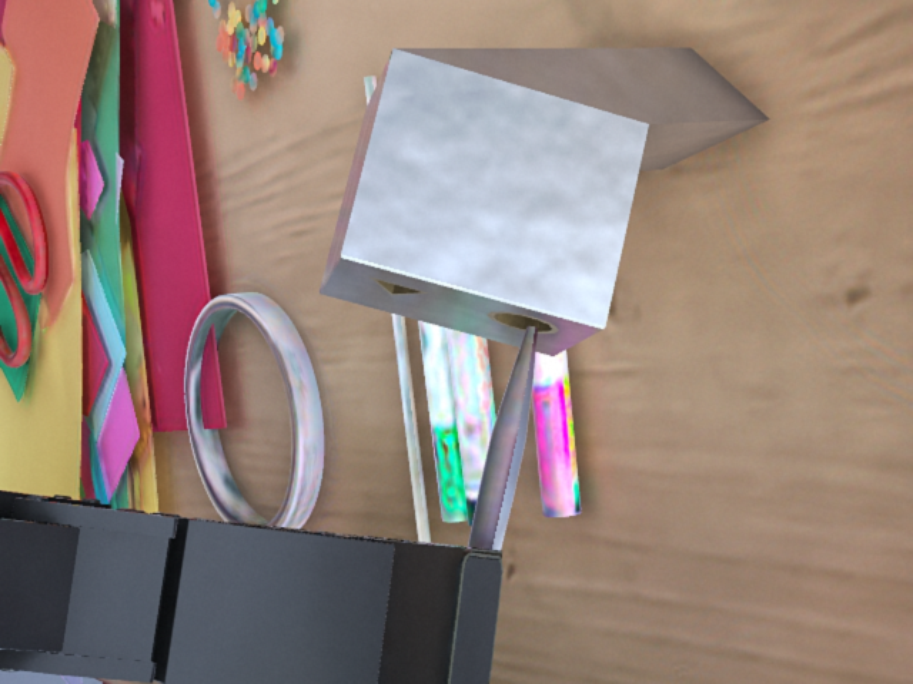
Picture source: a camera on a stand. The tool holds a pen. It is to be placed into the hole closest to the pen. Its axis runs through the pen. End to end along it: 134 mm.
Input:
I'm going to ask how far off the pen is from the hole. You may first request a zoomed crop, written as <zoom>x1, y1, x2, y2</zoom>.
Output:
<zoom>420, 280, 640, 500</zoom>
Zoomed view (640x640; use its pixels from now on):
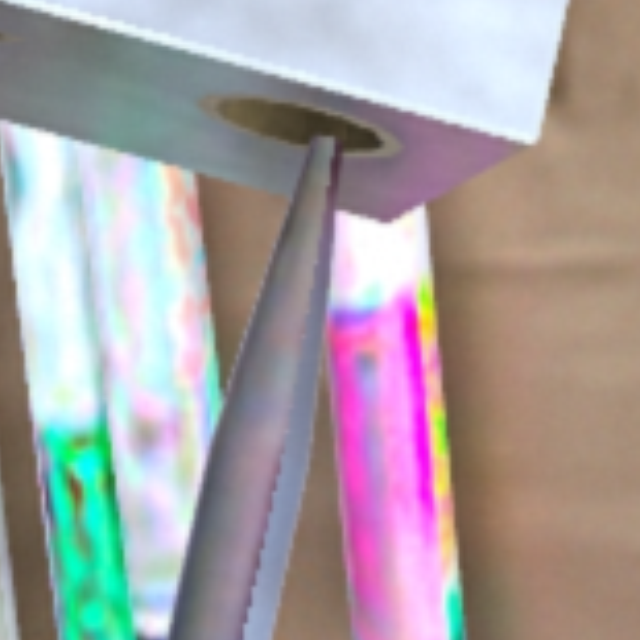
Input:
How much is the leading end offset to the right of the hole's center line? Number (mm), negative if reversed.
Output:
2.2
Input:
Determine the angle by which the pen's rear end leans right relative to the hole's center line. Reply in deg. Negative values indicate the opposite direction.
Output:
0
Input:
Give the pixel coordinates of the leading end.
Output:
x=328, y=140
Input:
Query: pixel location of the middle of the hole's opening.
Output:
x=299, y=125
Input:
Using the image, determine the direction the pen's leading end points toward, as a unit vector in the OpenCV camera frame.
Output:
[0.22, -0.95, 0.21]
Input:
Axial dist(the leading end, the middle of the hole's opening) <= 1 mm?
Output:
yes
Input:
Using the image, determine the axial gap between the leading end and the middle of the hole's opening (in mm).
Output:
0.3 mm
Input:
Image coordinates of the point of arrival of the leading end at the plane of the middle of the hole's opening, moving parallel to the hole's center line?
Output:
x=329, y=136
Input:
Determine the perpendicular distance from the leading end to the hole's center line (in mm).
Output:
2.4 mm
